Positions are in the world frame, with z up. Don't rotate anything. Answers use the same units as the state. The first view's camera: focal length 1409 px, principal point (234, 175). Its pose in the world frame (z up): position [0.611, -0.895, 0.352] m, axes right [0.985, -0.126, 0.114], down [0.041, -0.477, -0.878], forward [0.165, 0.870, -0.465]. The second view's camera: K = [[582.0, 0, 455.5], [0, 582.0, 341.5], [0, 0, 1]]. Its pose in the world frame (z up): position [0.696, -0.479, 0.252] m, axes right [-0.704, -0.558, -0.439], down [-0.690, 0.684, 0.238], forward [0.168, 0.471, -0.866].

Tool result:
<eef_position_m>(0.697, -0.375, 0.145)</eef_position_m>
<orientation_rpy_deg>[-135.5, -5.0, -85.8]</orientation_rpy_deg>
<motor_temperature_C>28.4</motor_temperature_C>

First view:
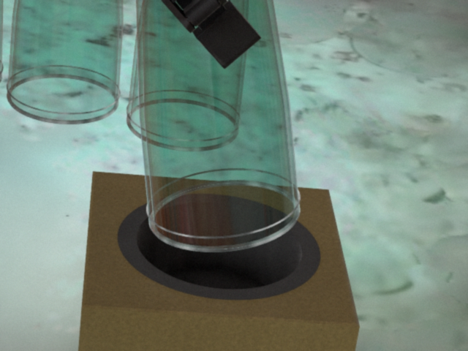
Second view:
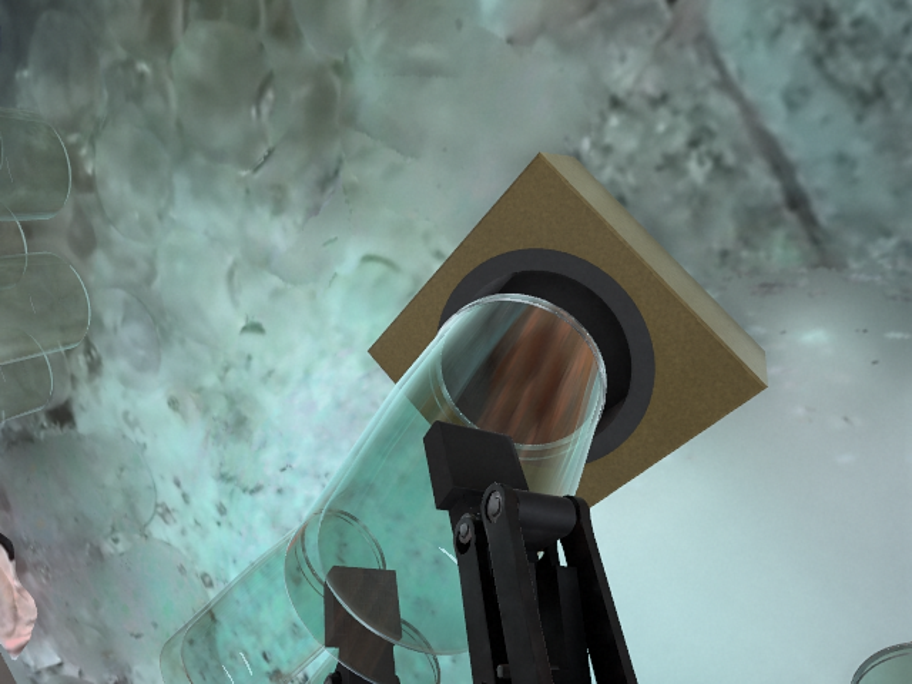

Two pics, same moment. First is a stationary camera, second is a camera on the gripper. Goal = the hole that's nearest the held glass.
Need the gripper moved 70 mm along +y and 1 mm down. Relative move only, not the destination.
(0.000, 0.070, -0.001)
